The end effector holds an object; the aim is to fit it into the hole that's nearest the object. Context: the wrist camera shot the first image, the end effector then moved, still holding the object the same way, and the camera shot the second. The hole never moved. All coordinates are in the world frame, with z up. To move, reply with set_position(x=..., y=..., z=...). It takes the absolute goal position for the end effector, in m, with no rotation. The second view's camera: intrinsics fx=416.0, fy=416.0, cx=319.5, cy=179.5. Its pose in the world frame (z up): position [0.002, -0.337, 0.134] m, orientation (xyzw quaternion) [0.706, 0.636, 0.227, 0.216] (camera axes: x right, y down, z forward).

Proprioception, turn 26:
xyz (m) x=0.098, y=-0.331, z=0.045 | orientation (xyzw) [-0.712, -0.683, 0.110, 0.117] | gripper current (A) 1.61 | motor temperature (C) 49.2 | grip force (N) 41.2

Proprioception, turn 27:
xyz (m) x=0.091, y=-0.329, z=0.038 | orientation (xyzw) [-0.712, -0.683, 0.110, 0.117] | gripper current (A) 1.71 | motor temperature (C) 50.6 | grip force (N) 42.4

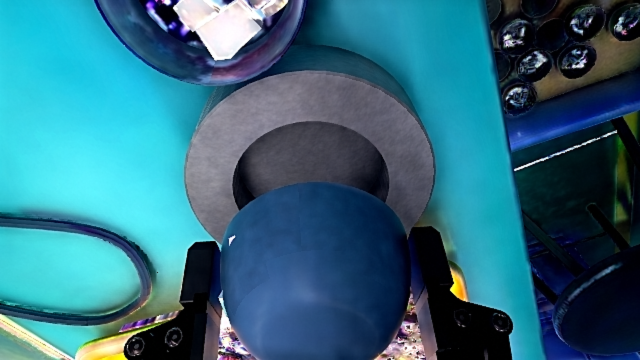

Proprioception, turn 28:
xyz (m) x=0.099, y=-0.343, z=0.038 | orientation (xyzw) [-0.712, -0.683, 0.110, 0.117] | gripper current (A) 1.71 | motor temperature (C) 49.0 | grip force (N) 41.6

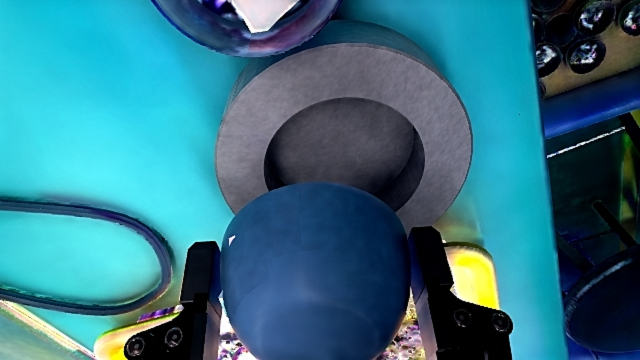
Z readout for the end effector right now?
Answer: 0.038 m
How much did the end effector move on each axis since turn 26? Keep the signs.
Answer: x=0.001, y=-0.012, z=-0.007
